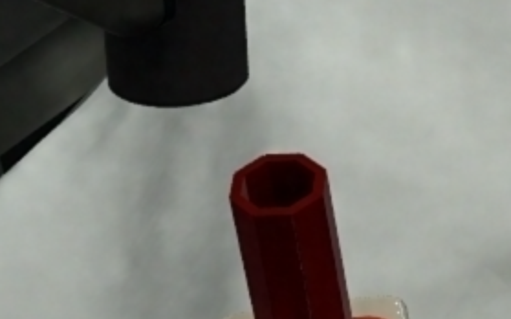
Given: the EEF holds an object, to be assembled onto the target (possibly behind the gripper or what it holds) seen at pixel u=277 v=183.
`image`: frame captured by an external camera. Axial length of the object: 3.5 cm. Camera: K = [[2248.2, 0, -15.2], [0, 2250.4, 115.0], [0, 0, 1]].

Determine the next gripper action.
Swing the object's top 7.5° left and 13.4° towards the camera, pivoting on its leading end. Move the object 9.4 mm right and 4.3 mm away from the camera. Then guide it straight on.
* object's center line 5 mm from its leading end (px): [175, 41]
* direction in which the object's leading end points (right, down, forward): [0.10, 0.91, 0.40]
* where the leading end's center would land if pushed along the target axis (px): [208, 220]
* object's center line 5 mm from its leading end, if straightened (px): [170, 46]
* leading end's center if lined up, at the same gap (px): [250, 43]
